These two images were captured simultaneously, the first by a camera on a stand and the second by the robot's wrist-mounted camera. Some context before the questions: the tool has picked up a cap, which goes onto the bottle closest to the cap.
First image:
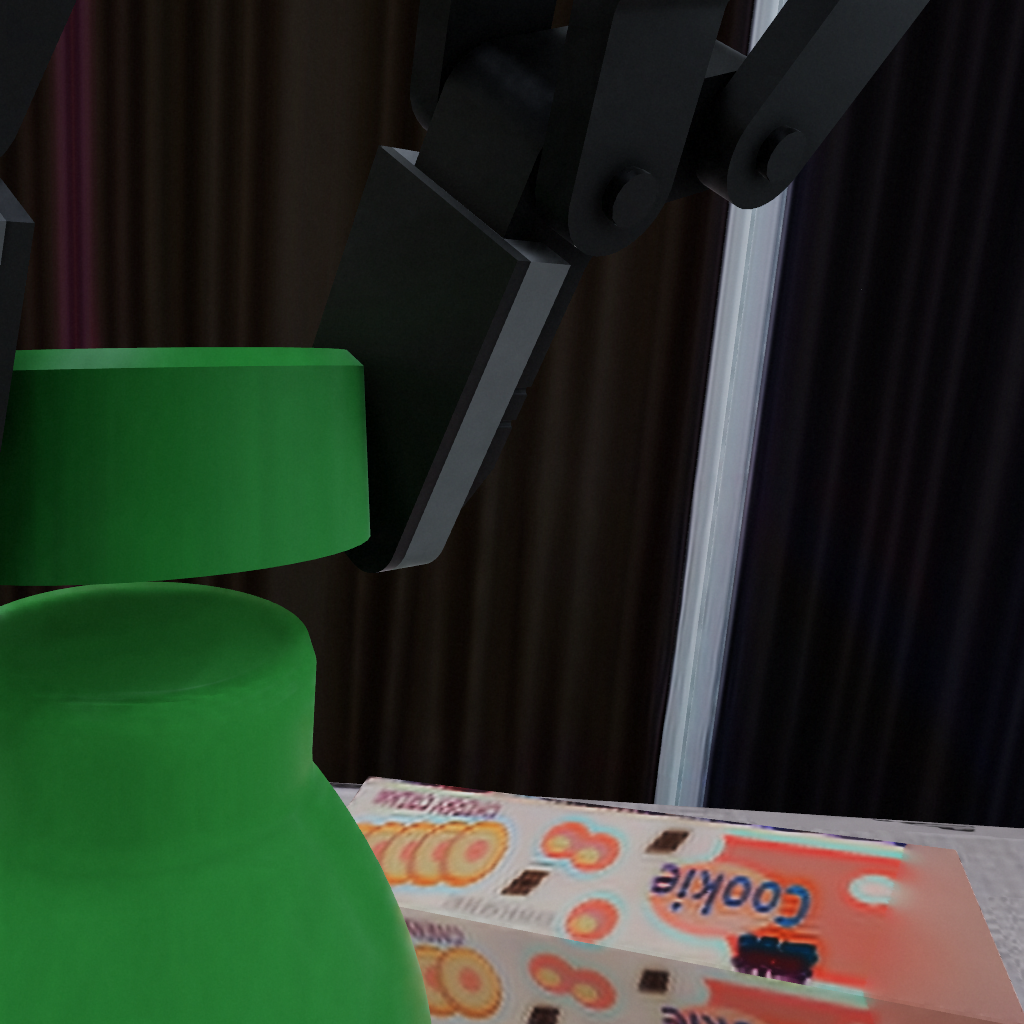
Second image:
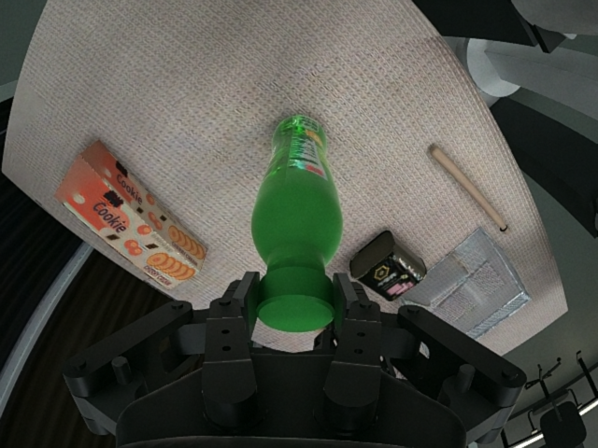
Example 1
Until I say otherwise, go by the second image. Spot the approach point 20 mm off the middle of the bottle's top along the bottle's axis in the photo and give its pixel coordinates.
[294, 306]

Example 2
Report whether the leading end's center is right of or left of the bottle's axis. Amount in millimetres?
0 mm

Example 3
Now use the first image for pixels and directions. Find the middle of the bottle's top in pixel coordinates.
[141, 635]

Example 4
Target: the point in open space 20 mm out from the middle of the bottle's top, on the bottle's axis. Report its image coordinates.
[143, 434]

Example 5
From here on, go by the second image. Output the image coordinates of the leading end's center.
[296, 288]

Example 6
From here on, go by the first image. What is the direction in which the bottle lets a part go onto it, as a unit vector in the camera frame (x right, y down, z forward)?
[-0.10, 0.96, 0.25]

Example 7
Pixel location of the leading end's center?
[154, 543]

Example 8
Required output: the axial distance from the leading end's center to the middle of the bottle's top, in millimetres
10

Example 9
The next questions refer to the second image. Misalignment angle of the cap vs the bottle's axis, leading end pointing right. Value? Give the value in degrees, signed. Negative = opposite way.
0

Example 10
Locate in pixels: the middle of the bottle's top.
[295, 279]

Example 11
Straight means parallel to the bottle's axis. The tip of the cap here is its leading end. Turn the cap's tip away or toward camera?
away

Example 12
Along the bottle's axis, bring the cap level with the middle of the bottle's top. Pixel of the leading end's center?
[296, 275]

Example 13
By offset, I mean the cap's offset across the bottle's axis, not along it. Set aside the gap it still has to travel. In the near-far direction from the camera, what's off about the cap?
It's too near the camera.

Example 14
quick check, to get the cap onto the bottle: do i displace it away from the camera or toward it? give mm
away from the camera, 3 mm

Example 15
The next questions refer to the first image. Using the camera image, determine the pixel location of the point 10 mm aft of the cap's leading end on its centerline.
[147, 436]

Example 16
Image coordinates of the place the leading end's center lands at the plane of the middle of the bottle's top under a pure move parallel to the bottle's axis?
[152, 646]

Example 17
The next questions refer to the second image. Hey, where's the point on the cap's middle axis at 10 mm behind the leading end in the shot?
[295, 304]

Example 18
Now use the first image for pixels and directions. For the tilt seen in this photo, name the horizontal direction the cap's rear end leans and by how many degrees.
Left, 4°

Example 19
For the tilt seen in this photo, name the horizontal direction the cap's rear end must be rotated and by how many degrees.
Right, 4°
